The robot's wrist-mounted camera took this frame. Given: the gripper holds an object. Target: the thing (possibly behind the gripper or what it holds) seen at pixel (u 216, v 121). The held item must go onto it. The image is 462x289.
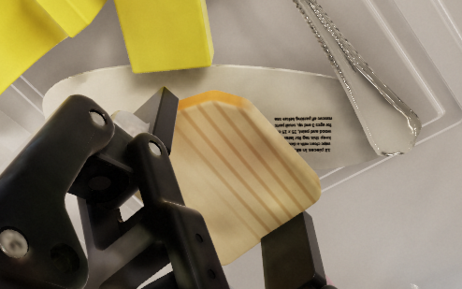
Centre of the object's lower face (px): (217, 172)
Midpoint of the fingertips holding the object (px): (222, 160)
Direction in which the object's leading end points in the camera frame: [0.07, -0.53, 0.85]
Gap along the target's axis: 30.2 mm
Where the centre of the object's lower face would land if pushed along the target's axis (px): (224, 128)

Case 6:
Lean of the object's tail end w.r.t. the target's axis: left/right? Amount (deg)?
1° right

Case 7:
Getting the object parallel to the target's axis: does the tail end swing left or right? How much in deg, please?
1° left

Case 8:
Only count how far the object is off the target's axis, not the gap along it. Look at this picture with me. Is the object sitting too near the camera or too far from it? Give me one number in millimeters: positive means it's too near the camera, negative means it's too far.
-3.2 mm

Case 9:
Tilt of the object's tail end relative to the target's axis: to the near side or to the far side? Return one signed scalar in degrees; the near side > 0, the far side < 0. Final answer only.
0

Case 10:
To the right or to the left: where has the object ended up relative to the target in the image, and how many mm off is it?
To the right, 3.8 mm

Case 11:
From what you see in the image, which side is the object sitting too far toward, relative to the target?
The right
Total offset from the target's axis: 5.0 mm
